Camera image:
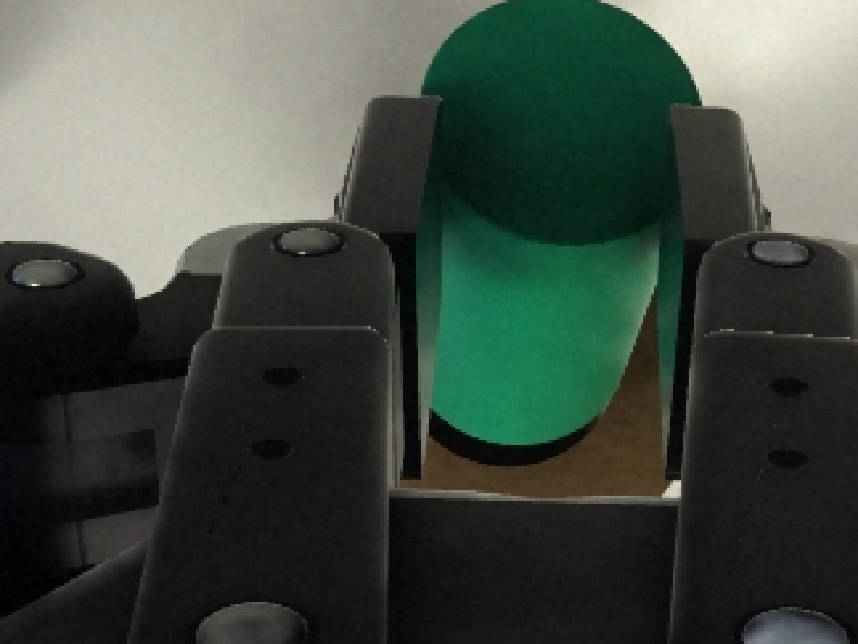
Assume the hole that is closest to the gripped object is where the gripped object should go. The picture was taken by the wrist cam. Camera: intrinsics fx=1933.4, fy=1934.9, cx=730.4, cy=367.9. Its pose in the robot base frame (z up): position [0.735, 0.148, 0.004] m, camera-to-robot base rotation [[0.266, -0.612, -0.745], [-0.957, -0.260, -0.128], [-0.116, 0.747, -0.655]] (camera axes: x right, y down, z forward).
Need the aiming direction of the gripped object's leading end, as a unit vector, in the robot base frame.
[-0.95, -0.04, -0.30]
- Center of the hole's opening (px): x=508, y=355
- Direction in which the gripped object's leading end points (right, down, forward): [-0.18, 0.36, 0.91]
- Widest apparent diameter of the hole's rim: 225 px
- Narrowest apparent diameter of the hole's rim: 219 px
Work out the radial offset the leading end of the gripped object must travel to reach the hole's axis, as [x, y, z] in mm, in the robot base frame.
[-0.2, 0.3, 0.3]
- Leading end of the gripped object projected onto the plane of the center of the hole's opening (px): x=510, y=353
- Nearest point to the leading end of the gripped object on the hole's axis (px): x=512, y=342
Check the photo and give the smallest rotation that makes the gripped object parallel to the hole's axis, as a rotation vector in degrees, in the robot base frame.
[1, -12, -2]
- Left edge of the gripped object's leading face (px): x=401, y=336
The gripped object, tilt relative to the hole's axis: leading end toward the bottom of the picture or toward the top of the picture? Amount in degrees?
12.5° down
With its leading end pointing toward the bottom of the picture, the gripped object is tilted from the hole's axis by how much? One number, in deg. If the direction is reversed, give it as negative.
12.5
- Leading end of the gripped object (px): x=515, y=340
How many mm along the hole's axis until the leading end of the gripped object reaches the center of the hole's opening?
Hard to tell when looking along the axis: probably 2 to 29 mm. A side view would settle it.
